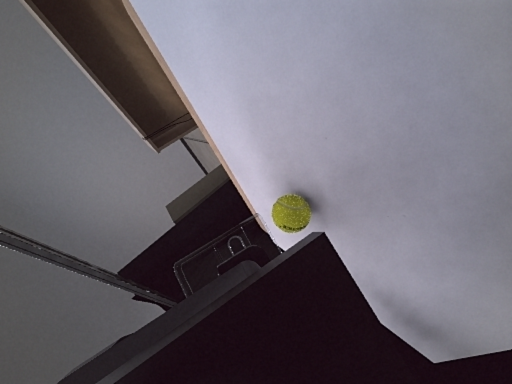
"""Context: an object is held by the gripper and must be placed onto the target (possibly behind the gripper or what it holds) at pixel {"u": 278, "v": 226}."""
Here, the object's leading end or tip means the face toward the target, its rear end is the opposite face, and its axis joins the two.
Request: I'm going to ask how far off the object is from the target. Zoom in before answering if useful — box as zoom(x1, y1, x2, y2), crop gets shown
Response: zoom(170, 184, 370, 384)
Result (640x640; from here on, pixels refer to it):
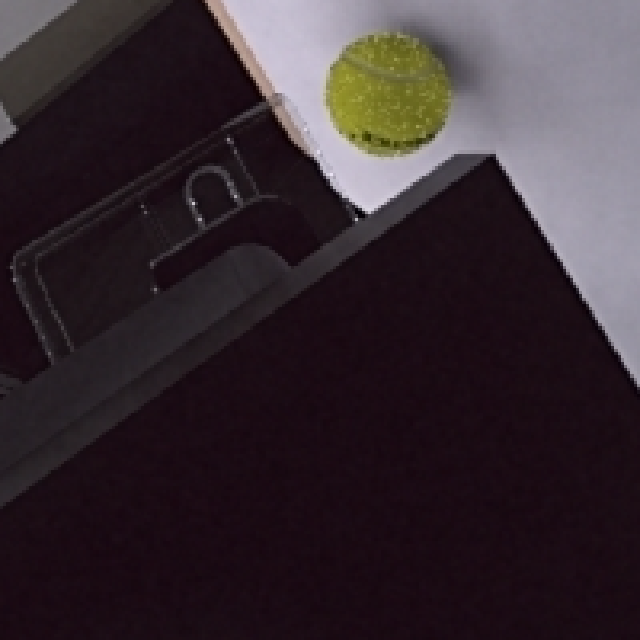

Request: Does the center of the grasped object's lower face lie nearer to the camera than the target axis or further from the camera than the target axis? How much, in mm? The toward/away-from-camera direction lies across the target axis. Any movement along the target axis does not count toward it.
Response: Can't tell exactly from this view: probably between 24.0 mm nearer and 1.0 mm further. I'd look again from closer, or from another side.

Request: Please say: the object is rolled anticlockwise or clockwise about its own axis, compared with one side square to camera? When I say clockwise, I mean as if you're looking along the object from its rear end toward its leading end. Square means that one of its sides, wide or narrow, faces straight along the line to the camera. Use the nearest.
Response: Clockwise
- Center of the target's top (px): (348, 136)
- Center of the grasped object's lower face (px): (286, 204)
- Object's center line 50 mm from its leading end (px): (194, 264)
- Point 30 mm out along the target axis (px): (309, 178)
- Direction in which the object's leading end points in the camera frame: [0.85, -0.46, 0.26]
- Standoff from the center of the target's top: 47.4 mm
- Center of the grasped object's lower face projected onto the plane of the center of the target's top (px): (349, 134)
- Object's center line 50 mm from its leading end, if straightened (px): (210, 289)
